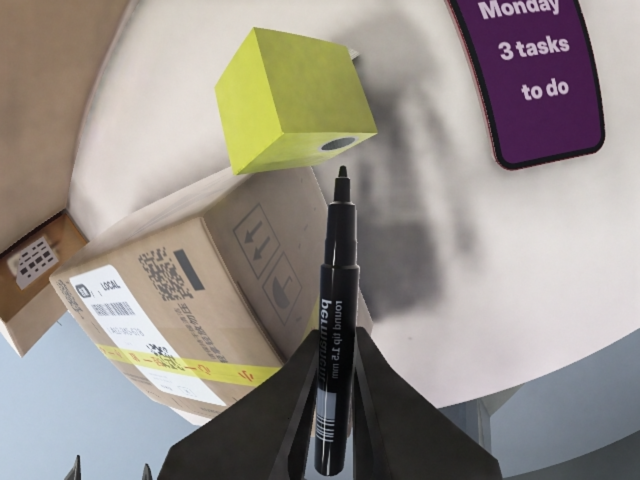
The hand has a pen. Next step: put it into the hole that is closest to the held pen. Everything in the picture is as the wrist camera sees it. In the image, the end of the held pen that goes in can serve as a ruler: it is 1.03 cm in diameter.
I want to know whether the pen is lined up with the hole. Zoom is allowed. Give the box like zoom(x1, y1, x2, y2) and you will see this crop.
zoom(260, 110, 420, 270)
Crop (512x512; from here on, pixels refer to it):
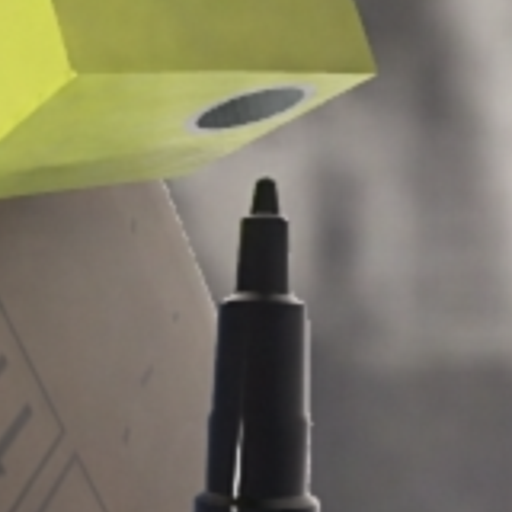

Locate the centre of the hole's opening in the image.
[250, 109]

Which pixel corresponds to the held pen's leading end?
[266, 173]

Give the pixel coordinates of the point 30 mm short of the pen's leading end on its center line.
[258, 438]

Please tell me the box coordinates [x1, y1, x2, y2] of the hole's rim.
[196, 87, 304, 129]

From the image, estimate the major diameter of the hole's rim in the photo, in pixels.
113 px

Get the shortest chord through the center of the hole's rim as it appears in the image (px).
29 px

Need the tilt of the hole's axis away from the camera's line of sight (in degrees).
75°

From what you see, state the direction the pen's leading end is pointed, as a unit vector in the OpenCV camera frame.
[0.03, -1.00, -0.05]

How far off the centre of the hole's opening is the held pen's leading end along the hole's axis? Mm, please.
6.7 mm

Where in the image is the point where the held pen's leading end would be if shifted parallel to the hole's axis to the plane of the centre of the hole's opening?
[249, 118]

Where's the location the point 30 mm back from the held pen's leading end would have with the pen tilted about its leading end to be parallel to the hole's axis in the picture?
[339, 428]

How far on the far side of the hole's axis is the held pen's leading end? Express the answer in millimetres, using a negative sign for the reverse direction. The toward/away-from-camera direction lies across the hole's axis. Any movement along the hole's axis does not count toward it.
+4.0
